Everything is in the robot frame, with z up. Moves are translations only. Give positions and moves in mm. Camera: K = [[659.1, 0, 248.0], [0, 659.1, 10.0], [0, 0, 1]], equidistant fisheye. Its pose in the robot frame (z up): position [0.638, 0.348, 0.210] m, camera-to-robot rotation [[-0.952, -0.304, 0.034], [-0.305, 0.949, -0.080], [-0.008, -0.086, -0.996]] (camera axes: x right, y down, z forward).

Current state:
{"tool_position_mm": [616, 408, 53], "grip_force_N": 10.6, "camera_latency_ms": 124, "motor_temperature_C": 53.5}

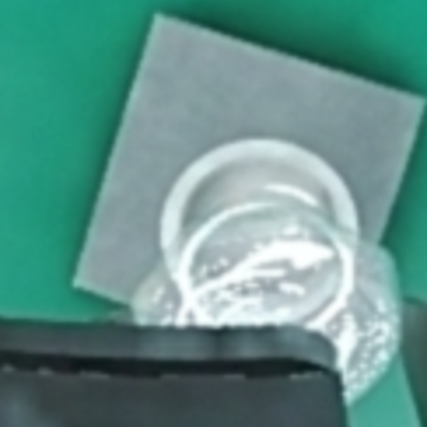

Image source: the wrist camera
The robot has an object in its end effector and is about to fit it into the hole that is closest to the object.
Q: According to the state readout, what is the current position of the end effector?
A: [616, 408, 53]
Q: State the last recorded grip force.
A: 10.6 N
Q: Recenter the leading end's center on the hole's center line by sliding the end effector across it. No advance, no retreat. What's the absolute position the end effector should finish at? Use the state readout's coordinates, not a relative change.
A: [618, 406, 53]
